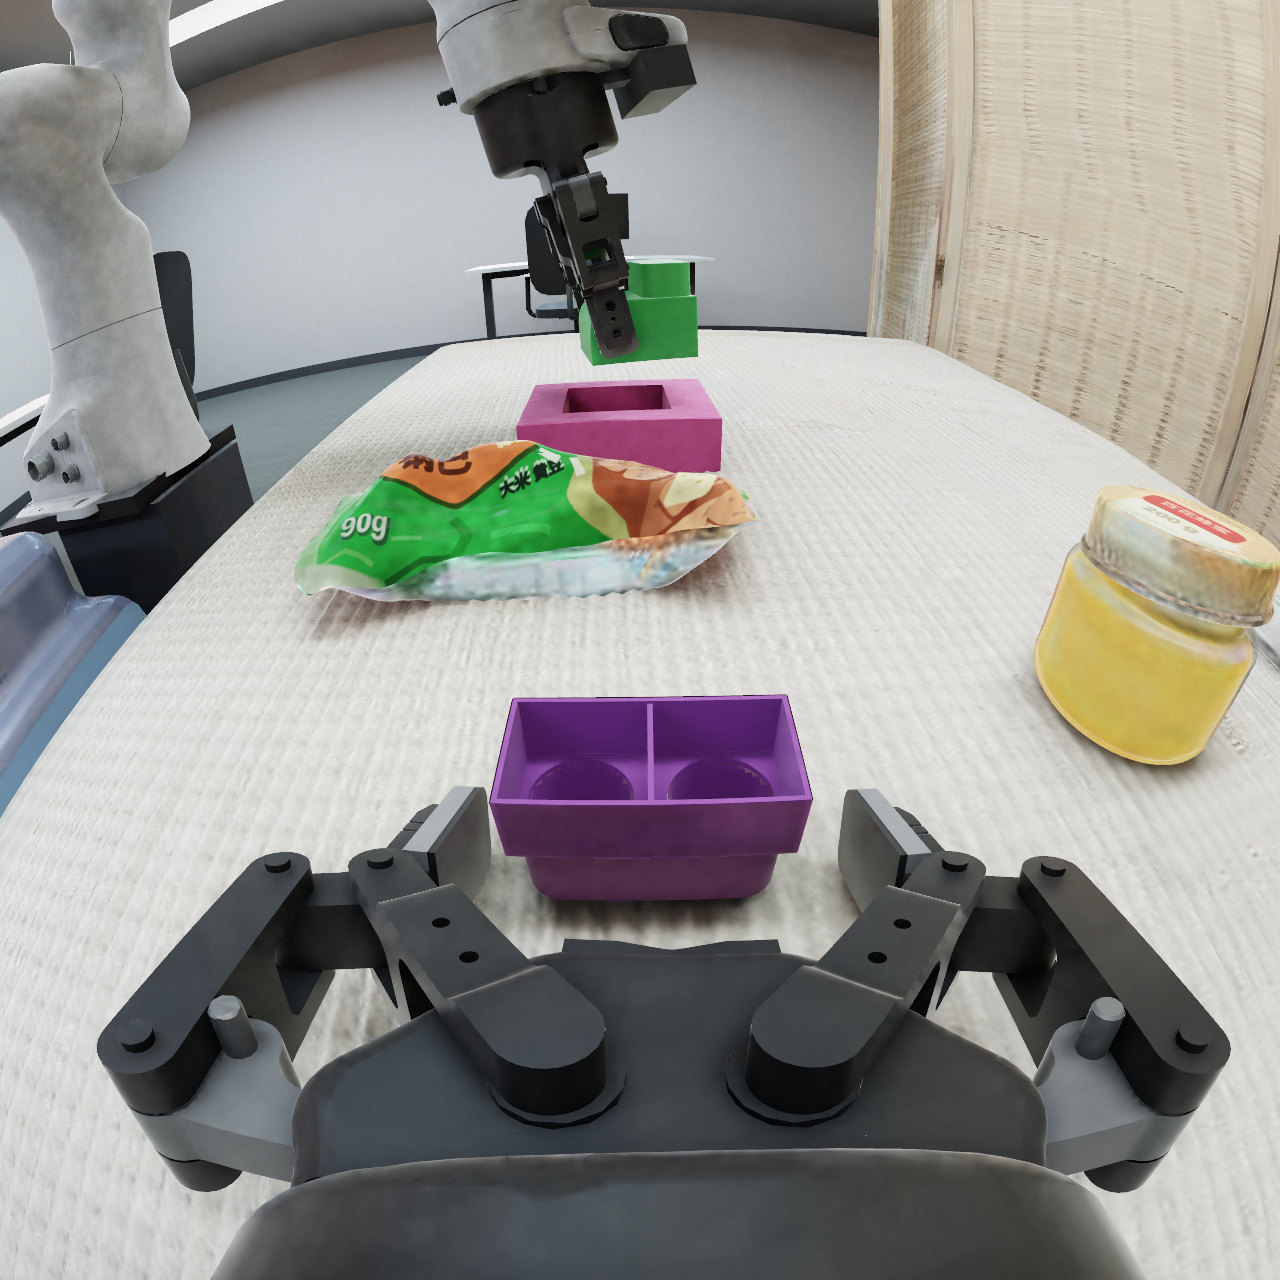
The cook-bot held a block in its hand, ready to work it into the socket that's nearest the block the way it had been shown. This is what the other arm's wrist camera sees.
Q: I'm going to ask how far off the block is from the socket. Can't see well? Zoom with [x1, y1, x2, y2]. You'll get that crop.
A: [490, 200, 740, 450]
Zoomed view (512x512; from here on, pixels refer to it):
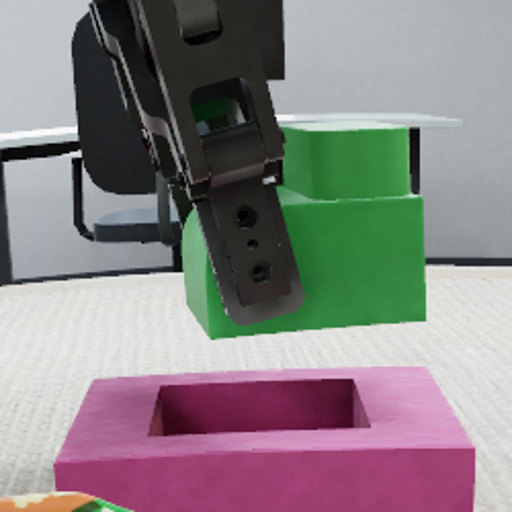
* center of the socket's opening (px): (258, 404)
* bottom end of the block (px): (299, 310)
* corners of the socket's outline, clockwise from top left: (159, 385), (354, 378), (371, 428), (146, 437)
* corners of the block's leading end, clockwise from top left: (185, 304), (374, 287), (427, 321), (210, 340)
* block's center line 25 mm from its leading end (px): (294, 232)
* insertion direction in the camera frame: [0.02, 0.80, 0.59]
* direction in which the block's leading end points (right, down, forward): [0.05, 0.80, 0.60]
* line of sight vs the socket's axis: 76°
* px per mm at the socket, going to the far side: 0.8
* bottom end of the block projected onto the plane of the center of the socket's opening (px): (301, 400)
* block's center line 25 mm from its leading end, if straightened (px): (297, 232)
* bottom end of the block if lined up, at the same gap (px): (255, 313)

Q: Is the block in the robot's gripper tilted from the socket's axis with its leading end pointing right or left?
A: right

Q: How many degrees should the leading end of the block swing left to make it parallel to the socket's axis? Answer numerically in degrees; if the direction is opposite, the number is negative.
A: +2

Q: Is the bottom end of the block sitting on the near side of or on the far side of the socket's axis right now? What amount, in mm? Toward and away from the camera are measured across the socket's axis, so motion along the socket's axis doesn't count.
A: Unclear from this view: somewhere between 1.0 mm to the near side and 11.0 mm to the far side. A closer look or another angle would help.

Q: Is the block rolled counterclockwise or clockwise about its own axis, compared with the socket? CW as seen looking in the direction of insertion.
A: counterclockwise

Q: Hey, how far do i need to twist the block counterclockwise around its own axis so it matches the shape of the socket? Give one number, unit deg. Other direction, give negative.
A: -8

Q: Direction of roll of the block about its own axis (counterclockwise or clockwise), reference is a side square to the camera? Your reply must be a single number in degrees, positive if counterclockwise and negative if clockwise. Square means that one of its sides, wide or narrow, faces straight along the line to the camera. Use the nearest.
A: +10
